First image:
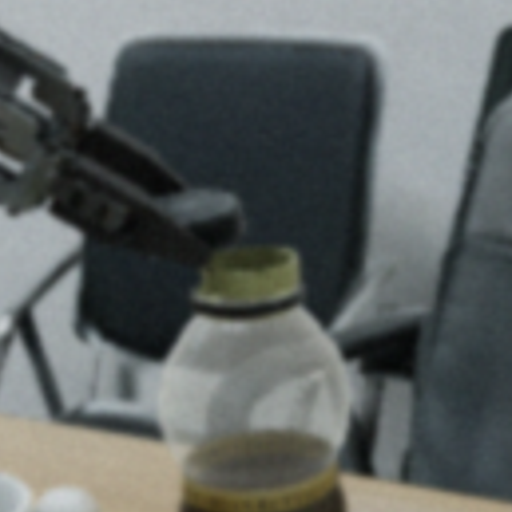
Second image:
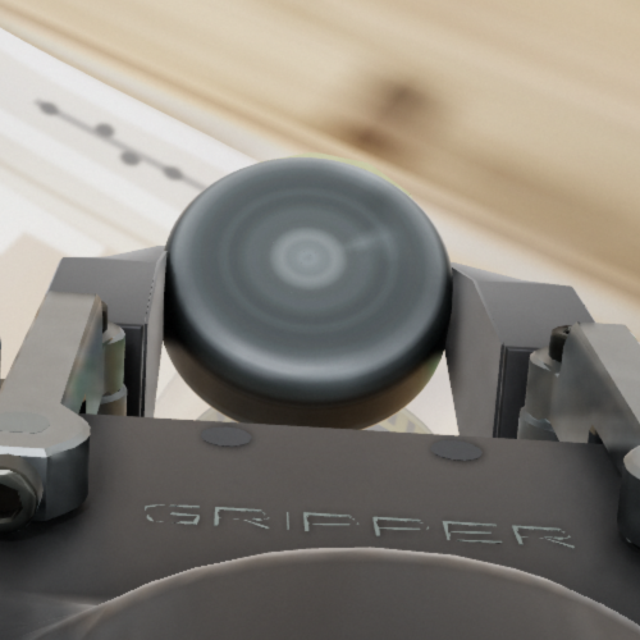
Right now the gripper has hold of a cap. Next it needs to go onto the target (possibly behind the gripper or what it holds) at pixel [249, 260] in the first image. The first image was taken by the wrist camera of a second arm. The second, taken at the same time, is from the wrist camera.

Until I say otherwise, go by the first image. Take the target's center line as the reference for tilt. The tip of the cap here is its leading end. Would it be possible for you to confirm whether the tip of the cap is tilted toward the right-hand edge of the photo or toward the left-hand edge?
It is tilted toward the right-hand edge.
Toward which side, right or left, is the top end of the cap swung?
left
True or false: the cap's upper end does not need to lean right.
false
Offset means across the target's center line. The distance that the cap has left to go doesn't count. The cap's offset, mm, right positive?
-21.7 mm
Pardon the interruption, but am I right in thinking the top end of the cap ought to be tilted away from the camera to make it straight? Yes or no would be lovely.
Yes
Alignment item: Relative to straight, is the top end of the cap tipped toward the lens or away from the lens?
The top end is tipped 3.0° toward the lens.
